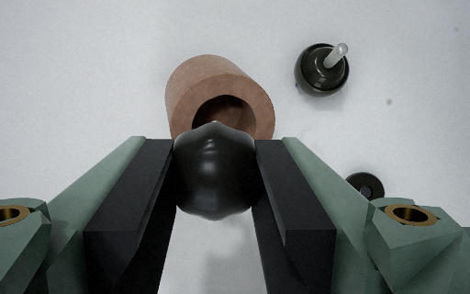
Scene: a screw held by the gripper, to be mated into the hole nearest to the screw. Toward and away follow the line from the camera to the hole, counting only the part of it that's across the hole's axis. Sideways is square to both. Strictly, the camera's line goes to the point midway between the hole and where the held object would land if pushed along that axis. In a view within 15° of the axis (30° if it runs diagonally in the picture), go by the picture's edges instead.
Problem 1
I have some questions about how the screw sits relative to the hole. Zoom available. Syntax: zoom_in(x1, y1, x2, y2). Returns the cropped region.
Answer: zoom_in(120, 20, 280, 180)
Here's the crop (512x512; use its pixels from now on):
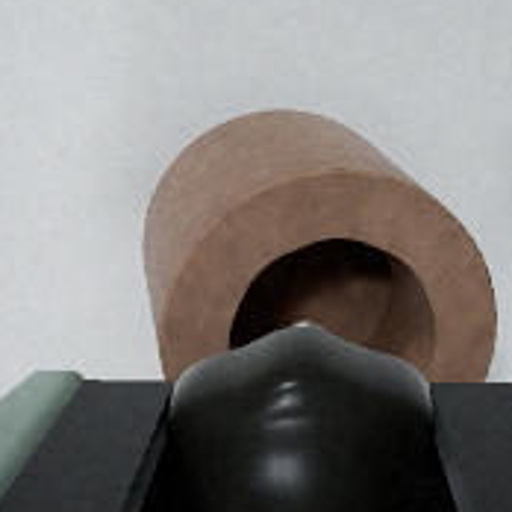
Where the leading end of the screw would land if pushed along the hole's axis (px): (294, 326)
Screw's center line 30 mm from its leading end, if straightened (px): (367, 470)
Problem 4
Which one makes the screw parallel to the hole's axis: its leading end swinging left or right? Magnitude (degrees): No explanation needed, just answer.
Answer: Left, 11.6 degrees
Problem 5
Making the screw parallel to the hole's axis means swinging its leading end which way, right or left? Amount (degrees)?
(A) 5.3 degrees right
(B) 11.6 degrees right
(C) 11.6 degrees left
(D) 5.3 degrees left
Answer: C
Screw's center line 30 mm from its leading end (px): (302, 502)
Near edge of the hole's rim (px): (286, 251)
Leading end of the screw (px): (305, 346)
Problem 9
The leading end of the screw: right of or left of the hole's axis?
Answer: Left
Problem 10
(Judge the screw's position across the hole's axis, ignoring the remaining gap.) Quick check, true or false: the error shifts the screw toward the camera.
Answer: True
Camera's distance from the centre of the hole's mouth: 13.3 cm
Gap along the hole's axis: 6.6 mm
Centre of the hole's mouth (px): (334, 341)
